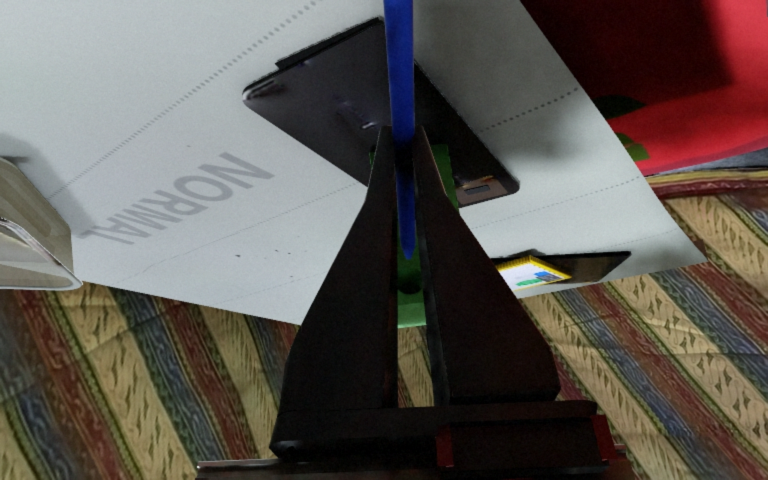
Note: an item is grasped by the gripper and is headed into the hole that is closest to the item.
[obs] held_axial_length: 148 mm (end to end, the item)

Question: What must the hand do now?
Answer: Swing the item's back end 7.8 degrees towards the camera, pivoting on its leading end. Move the item 8.4 mm towards the camera. Then push it straight in.
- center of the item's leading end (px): (408, 258)
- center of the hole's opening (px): (409, 280)
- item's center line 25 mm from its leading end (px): (407, 226)
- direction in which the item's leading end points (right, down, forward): [0.06, 0.49, 0.87]
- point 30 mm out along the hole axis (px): (409, 256)
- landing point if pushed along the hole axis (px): (408, 261)
